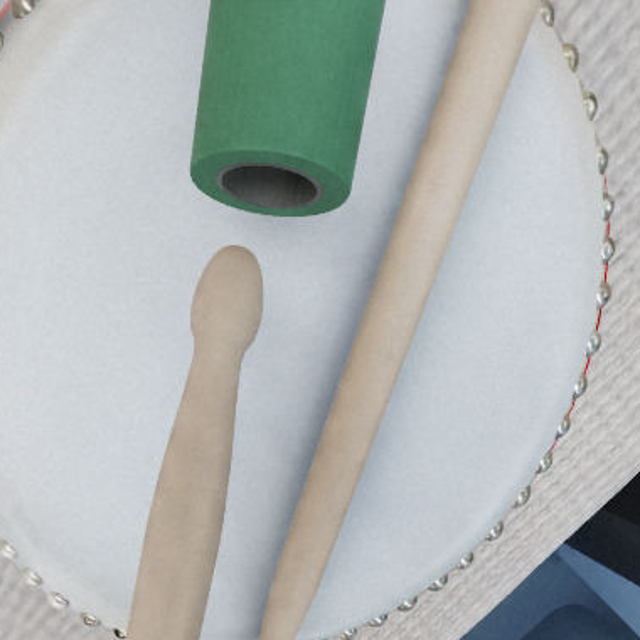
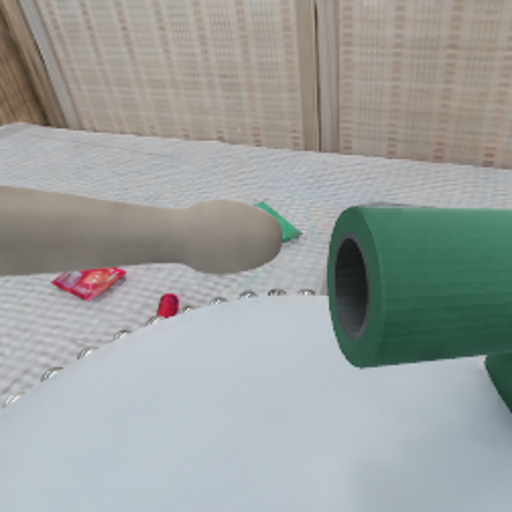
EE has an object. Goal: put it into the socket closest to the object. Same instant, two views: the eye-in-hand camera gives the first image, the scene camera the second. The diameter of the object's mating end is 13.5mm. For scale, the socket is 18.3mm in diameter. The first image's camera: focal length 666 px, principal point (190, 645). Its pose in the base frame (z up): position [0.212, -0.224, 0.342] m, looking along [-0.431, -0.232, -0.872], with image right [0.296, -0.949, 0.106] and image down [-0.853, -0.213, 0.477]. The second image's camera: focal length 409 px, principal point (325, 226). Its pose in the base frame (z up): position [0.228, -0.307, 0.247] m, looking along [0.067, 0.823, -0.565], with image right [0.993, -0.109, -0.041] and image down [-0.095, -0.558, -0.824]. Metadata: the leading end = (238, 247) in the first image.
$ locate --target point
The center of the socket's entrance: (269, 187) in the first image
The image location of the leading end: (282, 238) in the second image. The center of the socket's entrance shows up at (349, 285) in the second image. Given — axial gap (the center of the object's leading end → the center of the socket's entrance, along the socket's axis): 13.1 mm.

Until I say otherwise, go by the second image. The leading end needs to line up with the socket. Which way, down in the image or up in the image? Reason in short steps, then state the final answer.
Leading end at (282, 238), socket at (349, 285)
Gap along the axis ≈ 13.1 mm
Pushed straight in, it lands at (348, 237)
Its miss has a component of 47.6 px up in the image
Scale that way ≈ 5.18 px/mm
Offset = 47.6 / 5.18 = 9.2 mm
Answer: Down

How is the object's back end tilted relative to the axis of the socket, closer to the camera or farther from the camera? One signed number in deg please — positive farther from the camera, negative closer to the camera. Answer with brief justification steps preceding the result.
If it were straight, the object would be seen about 79° from end-on
It's seen about 82° from end-on
Its back end leans 82 - 79 = 3° farther from the camera, so its leading end points closer to the camera
Answer: 3

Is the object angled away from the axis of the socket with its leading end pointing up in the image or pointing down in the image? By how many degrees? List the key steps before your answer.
Leading end at (282, 238)
30 mm back along its center line: (104, 233)
If it were straight, that would be at (102, 240)
The difference has a component of 7.2 px up in the image
At about 6.02 px/mm, that's 7.2 / 6.02 = 1.2 mm
Its back end leans asin(1.2 / 30) = 2° that way, so its leading end points down in the image
Answer: 2 deg down

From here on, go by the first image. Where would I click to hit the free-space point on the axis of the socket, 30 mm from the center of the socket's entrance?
(242, 356)

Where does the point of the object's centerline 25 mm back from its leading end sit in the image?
(211, 390)

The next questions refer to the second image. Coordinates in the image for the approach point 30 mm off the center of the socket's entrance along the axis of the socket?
(186, 292)

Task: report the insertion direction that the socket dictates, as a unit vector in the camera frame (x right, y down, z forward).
[0.96, 0.00, 0.28]

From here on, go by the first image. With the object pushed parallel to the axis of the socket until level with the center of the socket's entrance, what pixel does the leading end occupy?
(251, 165)

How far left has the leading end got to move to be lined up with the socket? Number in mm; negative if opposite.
-3.8

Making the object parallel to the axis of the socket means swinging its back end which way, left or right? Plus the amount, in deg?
3 deg right

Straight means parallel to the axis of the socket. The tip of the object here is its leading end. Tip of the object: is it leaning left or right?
Right.
